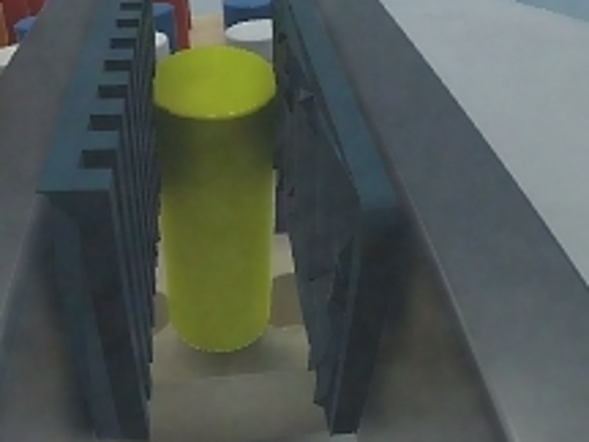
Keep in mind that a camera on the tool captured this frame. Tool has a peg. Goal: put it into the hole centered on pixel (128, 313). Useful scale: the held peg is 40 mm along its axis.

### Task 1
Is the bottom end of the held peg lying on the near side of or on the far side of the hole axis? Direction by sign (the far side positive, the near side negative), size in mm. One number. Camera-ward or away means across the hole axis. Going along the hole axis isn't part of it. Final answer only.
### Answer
-10
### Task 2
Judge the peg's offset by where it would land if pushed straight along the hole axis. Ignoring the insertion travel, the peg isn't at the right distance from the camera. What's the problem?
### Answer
It's too close to the camera.
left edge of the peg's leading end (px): [170, 320]
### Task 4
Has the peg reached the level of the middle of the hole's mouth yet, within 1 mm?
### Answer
no
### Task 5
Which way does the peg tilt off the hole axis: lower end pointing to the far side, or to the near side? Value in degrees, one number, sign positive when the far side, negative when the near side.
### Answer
13
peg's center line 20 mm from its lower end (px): [216, 215]
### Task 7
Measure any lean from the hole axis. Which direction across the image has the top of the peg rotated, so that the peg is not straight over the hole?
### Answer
Right
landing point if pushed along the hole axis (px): [223, 339]
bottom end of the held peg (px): [219, 313]
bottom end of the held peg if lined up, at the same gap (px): [122, 287]
